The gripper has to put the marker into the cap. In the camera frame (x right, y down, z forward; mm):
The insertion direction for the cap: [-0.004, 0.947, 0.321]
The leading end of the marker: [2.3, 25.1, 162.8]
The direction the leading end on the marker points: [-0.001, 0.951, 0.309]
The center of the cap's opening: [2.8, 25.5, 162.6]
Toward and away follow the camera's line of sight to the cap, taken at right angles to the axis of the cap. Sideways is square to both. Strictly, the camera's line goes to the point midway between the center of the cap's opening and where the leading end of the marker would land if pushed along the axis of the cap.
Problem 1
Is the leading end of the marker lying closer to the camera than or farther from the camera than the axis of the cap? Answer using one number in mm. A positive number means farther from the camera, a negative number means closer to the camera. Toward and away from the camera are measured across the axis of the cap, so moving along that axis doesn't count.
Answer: 0.3
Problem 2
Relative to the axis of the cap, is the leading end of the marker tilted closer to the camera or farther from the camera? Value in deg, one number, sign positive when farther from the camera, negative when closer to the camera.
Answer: -1
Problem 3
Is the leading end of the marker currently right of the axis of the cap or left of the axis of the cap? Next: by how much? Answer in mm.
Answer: left, 0.5 mm
